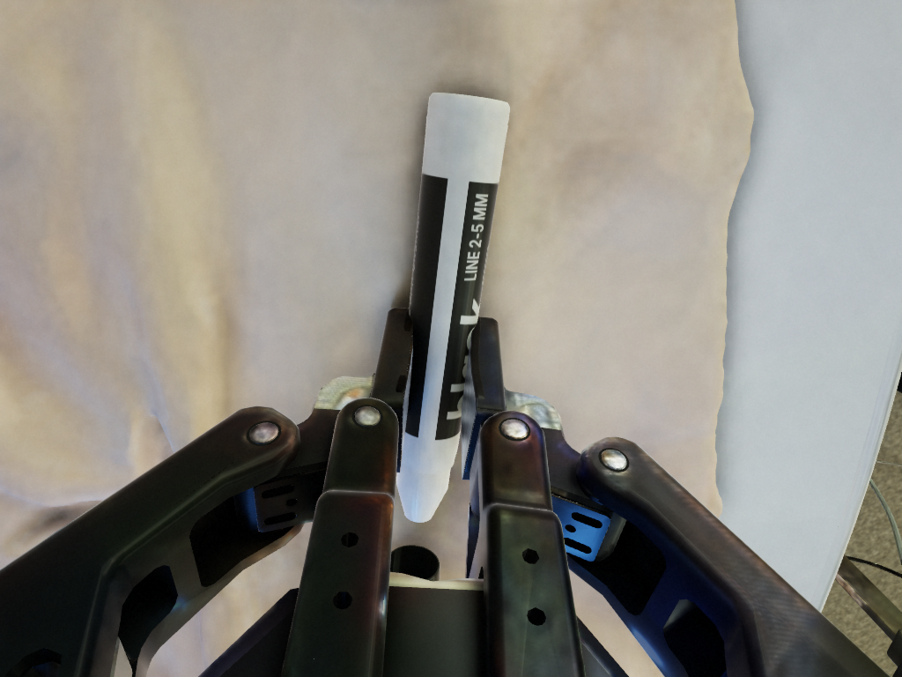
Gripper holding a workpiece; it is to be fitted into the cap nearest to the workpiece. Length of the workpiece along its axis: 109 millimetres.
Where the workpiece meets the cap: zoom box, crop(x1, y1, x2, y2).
crop(260, 320, 530, 590)
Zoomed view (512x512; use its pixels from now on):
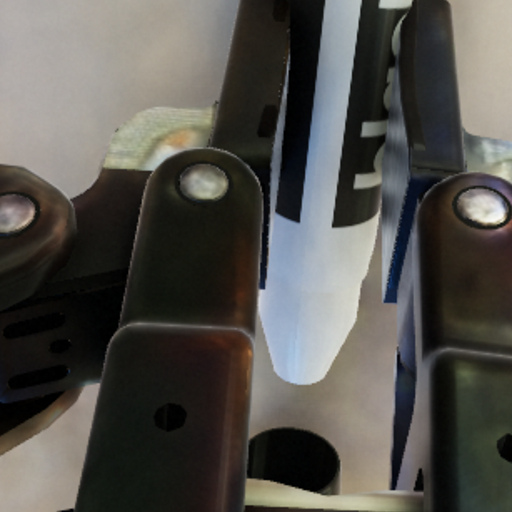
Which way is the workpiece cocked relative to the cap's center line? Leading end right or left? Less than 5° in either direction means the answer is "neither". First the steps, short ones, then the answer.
Leading end at (300, 367)
50 mm back along its center line: (339, 55)
If it were straight, that would be at (336, 53)
The difference has a component of 3.0 px right
At about 7.44 px/mm, that's 3.0 / 7.44 = 0.4 mm
Its tail end leans asin(0.4 / 50) = 0° that way
Final answer: neither
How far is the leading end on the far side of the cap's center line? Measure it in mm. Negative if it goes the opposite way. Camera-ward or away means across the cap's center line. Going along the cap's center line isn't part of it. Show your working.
Leading end at (300, 367), cap at (290, 461)
Gap along the axis ≈ 15.9 mm
Pushed straight in, it lands at (290, 454)
Its miss has a component of 6.9 px to the far side
Scale that way ≈ 4.55 px/mm
Offset = 6.9 / 4.55 = 1.5 mm
Final answer: 1.5
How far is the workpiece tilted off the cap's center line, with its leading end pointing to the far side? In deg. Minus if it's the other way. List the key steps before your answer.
Leading end at (300, 367)
50 mm back along its center line: (339, 55)
If it were straight, that would be at (336, 53)
The difference has a component of 1.3 px to the near side
At about 2.53 px/mm, that's 1.3 / 2.53 = 0.5 mm
Its tail end leans asin(0.5 / 50) = 1° that way, so its leading end points to the far side
Final answer: 1
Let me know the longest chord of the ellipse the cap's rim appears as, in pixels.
96
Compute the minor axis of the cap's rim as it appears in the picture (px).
67
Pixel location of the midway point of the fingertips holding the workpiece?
(338, 41)
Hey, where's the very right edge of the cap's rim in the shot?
(338, 466)
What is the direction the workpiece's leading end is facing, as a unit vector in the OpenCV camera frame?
[-0.12, 0.94, 0.33]
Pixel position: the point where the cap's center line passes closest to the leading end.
(300, 373)
